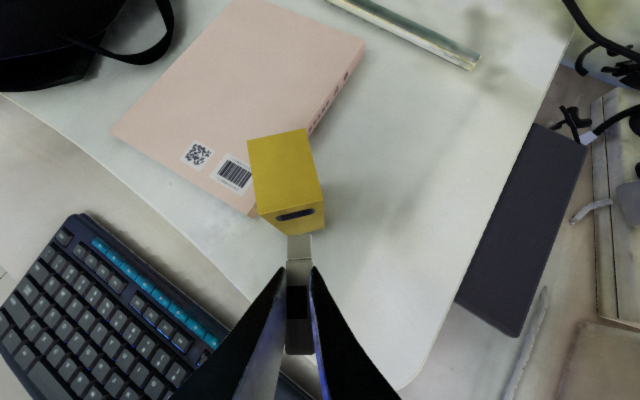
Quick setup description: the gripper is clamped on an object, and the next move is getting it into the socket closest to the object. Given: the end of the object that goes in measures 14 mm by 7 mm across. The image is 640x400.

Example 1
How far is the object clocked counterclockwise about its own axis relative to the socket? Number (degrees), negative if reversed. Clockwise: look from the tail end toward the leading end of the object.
7
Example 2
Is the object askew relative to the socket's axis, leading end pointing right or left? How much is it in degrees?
Right, 11°
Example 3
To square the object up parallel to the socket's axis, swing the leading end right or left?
Left
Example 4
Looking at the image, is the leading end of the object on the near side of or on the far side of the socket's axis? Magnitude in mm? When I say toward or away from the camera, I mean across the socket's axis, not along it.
Unclear from this view: somewhere between 9.0 mm to the near side and 1.0 mm to the far side. A closer look or another angle would help.
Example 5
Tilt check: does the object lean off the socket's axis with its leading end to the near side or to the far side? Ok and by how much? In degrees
Far side, 2°
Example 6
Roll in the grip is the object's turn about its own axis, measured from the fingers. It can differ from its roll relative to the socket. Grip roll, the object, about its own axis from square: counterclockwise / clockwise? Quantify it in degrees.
Counterclockwise, 8°
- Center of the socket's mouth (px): [295, 215]
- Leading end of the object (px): [299, 235]
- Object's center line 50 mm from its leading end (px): [301, 348]
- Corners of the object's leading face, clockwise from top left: [287, 235], [310, 233], [311, 235], [289, 236]
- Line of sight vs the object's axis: 80°
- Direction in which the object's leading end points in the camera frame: [-0.04, -0.94, 0.33]
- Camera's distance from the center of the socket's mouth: 12.2 cm
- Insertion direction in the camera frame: [-0.23, -0.93, 0.29]
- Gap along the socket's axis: 12.1 mm
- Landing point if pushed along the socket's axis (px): [294, 212]
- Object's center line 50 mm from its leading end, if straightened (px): [322, 343]
